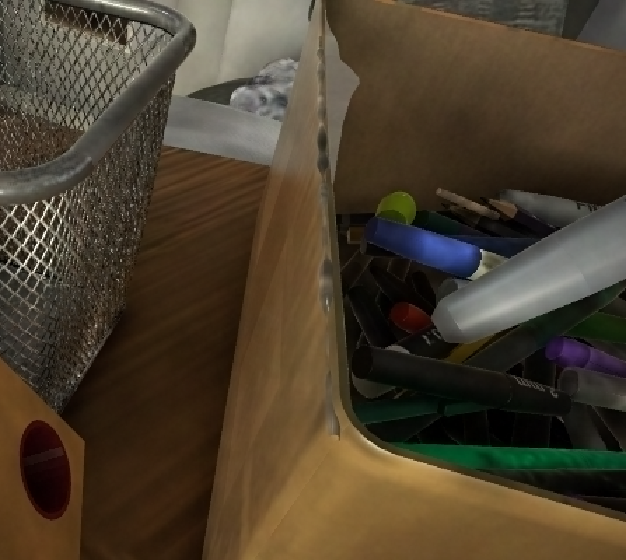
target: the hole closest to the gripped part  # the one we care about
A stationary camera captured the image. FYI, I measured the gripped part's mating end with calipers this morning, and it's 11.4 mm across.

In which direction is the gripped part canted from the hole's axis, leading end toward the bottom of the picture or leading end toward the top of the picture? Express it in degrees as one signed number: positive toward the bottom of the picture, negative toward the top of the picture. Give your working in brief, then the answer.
Leading end at [437, 329]
20 mm back along its center line: [554, 271]
If it were straight, that would be at [559, 293]
The difference has a component of 21.4 px toward the top of the picture
At about 6.24 px/mm, that's 21.4 / 6.24 = 3.4 mm
Its back end leans asin(3.4 / 20) = 10° that way, so its leading end points toward the bottom of the picture
=> 10
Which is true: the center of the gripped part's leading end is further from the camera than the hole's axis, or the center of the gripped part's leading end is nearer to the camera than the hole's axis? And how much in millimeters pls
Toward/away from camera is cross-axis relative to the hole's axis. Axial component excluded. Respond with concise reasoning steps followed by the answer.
Leading end at [437, 329], hole at [47, 468]
Gap along the axis ≈ 75.4 mm
Pushed straight in, it lands at [55, 444]
Its miss has a component of 13.3 px further from the camera
Scale that way ≈ 2.53 px/mm
Offset = 13.3 / 2.53 = 5.3 mm
=> further, 5.3 mm
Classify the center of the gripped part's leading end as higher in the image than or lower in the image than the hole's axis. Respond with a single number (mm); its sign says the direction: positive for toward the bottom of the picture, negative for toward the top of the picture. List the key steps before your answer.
Leading end at [437, 329], hole at [47, 468]
Gap along the axis ≈ 75.4 mm
Pushed straight in, it lands at [55, 444]
Its miss has a component of 21.0 px toward the top of the picture
Scale that way ≈ 5.26 px/mm
Offset = 21.0 / 5.26 = 4.0 mm
=> -4.0
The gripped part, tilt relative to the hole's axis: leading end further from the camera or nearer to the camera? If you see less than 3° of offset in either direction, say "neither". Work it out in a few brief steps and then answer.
If it were straight, the gripped part would be seen about 100° from end-on
It's seen about 90° from end-on
Its back end leans 100 - 90 = 10° nearer to the camera, so its leading end points further from the camera
=> further
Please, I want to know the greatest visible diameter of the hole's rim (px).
89 px
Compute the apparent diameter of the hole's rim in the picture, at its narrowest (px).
43 px
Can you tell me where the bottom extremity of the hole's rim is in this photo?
[56, 512]
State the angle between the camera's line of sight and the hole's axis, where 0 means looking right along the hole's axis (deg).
61°
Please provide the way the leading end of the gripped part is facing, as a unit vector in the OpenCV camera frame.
[-0.80, 0.50, 0.32]
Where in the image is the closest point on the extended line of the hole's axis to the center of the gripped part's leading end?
[452, 350]
